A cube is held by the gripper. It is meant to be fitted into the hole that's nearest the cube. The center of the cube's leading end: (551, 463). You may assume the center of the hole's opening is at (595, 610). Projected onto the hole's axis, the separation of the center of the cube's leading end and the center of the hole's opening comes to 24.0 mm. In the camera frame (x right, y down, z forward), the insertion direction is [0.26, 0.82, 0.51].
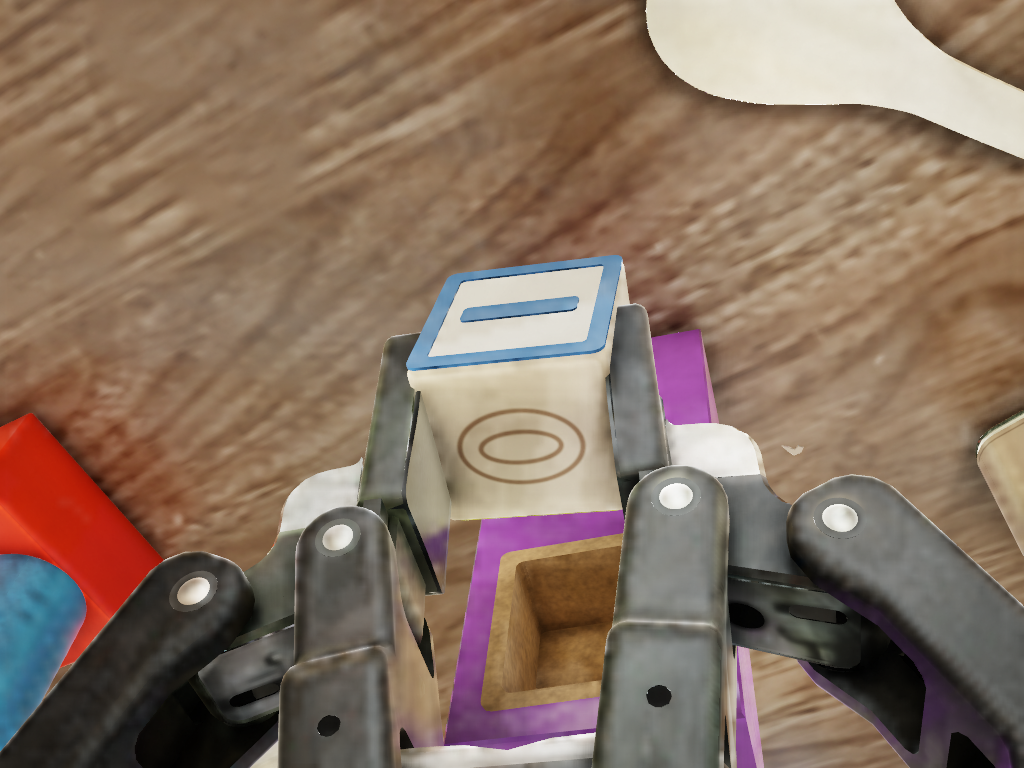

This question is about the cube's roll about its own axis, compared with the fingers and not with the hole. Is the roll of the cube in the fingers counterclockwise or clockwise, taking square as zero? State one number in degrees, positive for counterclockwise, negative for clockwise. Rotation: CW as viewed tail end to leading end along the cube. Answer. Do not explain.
-8
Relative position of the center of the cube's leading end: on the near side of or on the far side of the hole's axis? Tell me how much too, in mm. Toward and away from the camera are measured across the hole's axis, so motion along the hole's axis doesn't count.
Far side, 11.2 mm
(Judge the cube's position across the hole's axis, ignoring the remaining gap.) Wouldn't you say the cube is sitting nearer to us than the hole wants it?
No
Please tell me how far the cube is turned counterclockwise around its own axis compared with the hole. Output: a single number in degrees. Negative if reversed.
-5
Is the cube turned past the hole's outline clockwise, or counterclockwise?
clockwise
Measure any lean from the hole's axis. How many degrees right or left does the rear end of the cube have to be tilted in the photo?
3° left.
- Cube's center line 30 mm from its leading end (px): (516, 308)
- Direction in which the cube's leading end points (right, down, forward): [0.20, 0.84, 0.51]
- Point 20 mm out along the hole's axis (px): (568, 521)
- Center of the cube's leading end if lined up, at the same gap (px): (563, 502)
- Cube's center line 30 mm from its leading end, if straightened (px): (505, 310)
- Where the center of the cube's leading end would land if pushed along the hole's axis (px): (583, 568)
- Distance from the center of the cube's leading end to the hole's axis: 11.2 mm
